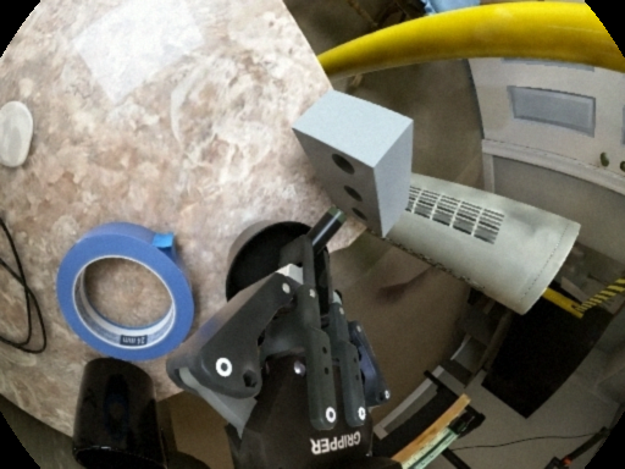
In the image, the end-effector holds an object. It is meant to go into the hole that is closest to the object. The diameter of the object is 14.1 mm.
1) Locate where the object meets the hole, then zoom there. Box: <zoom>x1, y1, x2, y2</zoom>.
<zoom>260, 130, 390, 260</zoom>
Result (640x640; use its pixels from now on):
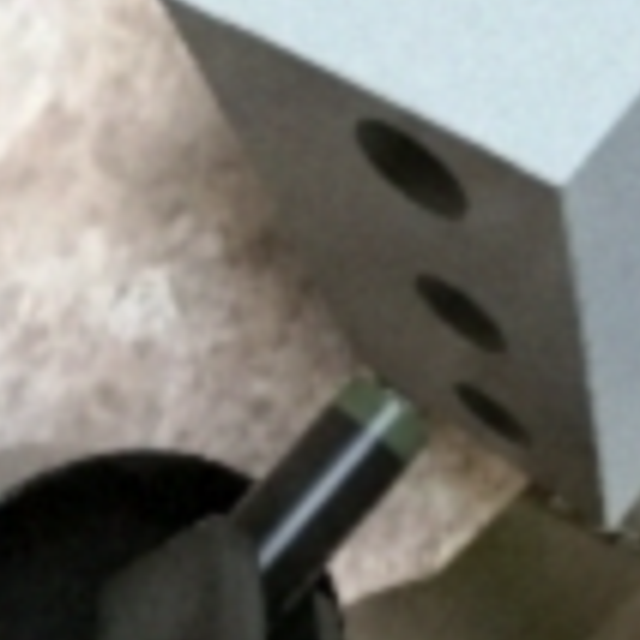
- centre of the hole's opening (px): (460, 314)
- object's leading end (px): (397, 398)
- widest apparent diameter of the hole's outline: 118 px
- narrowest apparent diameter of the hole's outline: 35 px
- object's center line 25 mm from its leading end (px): (277, 541)
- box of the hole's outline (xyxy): [413, 273, 507, 353]
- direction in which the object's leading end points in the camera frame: [0.64, -0.77, 0.03]
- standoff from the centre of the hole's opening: 12.3 mm
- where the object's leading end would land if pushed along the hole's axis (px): (453, 331)
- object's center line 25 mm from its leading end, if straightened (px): (277, 541)
